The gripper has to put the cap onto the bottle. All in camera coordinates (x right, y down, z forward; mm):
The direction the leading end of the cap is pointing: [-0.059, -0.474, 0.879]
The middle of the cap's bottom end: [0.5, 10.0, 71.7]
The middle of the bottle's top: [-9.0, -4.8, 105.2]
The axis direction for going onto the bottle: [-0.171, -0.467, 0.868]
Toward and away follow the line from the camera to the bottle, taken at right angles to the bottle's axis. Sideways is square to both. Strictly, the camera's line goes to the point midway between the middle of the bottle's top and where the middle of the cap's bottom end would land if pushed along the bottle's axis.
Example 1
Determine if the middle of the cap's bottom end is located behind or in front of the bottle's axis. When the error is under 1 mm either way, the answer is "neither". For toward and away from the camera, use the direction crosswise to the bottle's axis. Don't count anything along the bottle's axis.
in front

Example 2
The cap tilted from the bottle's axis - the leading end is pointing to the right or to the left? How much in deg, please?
6° right

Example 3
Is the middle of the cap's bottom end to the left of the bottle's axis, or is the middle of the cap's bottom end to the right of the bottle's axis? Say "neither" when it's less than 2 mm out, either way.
right
